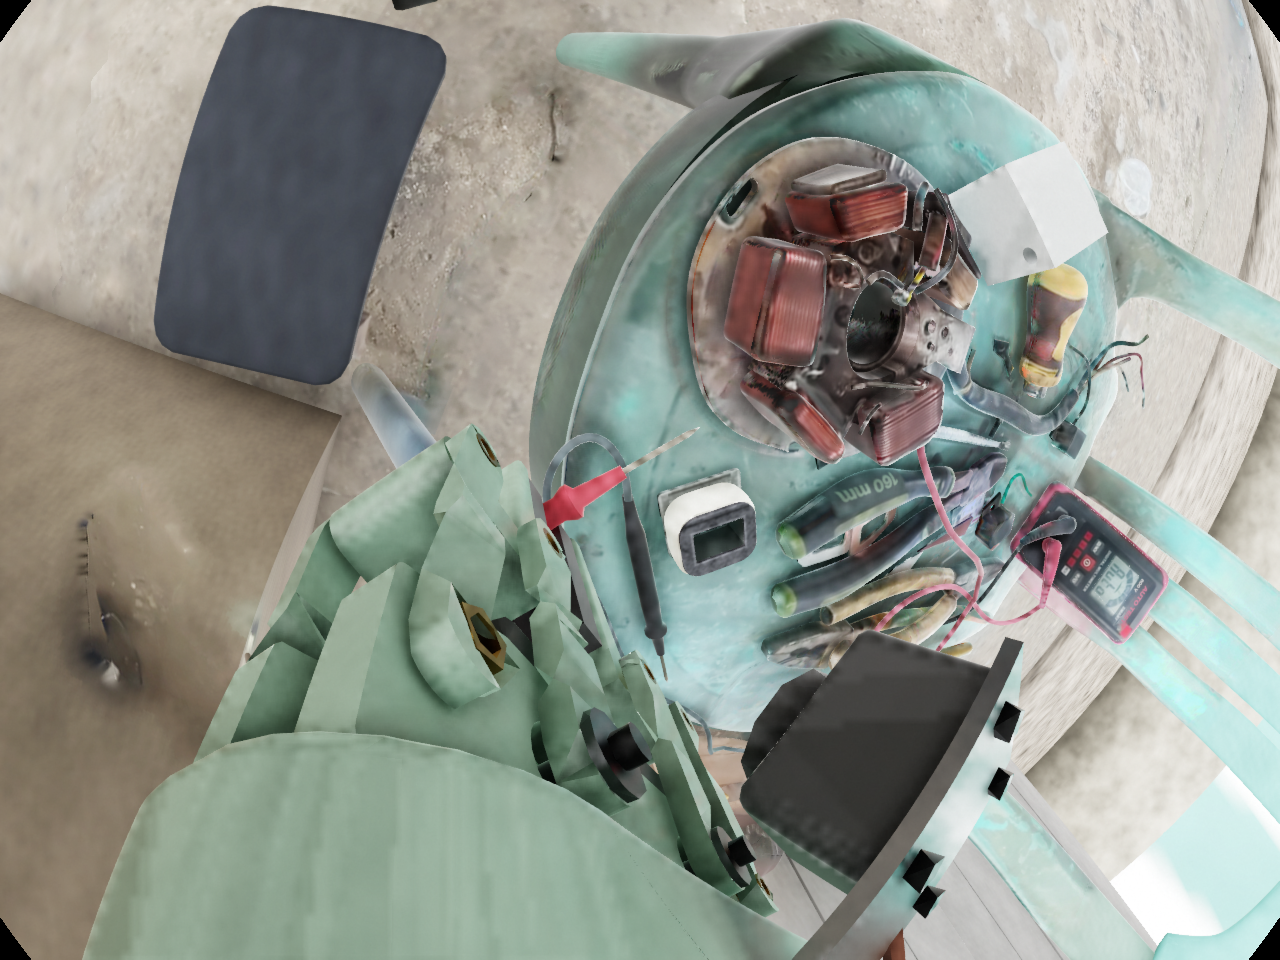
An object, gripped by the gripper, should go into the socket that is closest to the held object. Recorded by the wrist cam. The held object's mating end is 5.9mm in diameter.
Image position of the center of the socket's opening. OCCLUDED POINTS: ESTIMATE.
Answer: (1030, 256)
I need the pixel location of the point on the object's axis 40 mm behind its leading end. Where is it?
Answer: (572, 501)
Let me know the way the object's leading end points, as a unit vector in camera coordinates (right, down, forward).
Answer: [0.86, -0.51, 0.00]
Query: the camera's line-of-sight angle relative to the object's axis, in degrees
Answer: 82 deg
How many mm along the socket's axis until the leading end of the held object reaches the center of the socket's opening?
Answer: 146 mm
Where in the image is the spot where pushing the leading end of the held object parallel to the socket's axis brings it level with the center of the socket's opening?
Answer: (1026, 237)
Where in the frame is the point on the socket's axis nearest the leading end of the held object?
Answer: (711, 448)
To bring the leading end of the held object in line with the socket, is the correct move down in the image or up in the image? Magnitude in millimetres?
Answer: Down, 7 mm
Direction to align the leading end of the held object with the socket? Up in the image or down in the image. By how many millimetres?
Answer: Down, 7 mm
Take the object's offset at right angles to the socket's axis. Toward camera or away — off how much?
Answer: 3 mm toward the camera.
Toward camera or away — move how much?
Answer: 3 mm away from the camera.
